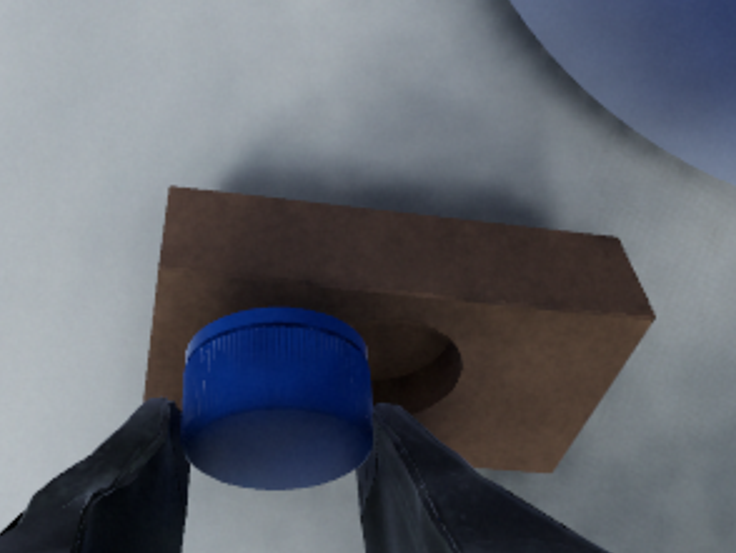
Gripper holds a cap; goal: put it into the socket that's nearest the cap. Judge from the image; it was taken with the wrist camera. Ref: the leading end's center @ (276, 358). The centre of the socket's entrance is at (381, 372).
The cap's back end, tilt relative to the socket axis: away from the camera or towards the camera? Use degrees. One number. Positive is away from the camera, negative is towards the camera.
7
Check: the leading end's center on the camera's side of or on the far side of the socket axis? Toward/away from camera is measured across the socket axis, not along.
camera's side
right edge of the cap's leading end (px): (367, 353)
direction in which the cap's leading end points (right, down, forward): [-0.01, -0.70, 0.71]
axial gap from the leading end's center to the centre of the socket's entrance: 12.3 mm
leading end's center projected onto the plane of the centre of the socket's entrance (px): (275, 300)
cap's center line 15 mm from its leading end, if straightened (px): (278, 442)
